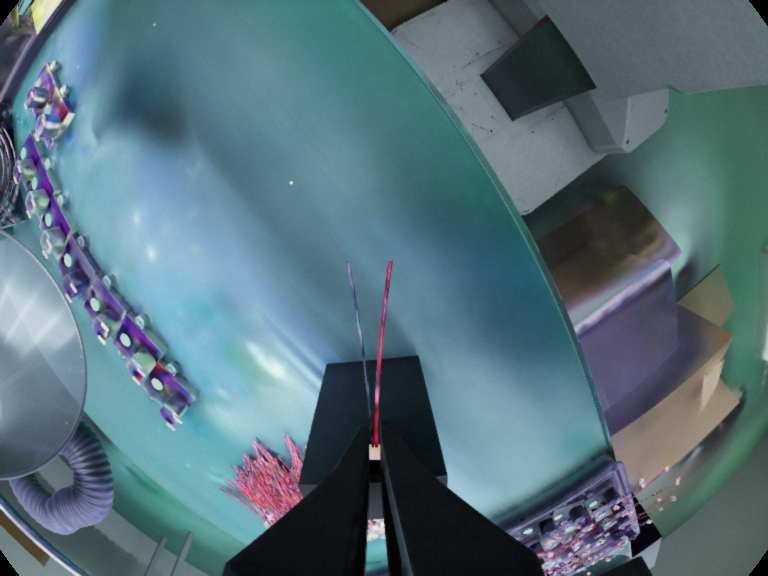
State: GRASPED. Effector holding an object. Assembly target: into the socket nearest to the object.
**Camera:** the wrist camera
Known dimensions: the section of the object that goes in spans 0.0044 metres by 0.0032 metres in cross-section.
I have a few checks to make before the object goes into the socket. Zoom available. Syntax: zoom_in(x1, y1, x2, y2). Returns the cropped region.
zoom_in(320, 380, 430, 490)
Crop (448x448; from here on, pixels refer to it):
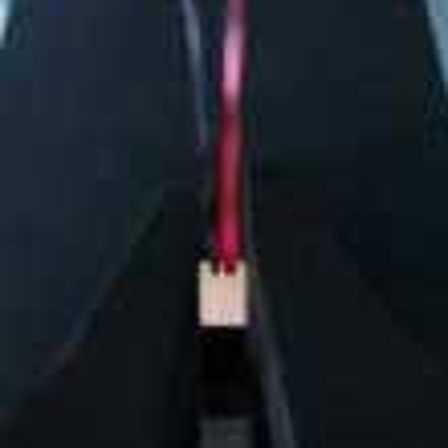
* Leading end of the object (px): (224, 315)
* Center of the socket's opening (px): (227, 355)
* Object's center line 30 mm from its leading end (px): (218, 55)
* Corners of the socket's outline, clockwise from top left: (182, 330), (271, 324), (274, 380), (181, 387)
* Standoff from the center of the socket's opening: 3.9 mm
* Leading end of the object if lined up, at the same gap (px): (222, 329)
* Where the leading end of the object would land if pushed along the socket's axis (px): (229, 341)
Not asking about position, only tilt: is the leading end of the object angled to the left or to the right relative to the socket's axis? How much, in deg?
Left, 6°
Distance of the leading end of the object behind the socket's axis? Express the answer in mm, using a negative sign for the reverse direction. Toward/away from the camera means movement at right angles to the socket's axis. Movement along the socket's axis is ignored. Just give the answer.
1.7
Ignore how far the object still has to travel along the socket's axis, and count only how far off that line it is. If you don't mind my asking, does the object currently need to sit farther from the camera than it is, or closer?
closer
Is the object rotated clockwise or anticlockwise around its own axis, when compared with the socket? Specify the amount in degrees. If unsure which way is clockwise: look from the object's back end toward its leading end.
Can't tell exactly from this view: probably between 6° clockwise and 21° anticlockwise. I'd look again from closer, or from another side.
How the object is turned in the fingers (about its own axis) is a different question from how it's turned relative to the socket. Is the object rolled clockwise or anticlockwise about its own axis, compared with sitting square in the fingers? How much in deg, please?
Hard to tell from this view: probably between 18° clockwise and 10° anticlockwise. I'd look again from closer, or from another side.
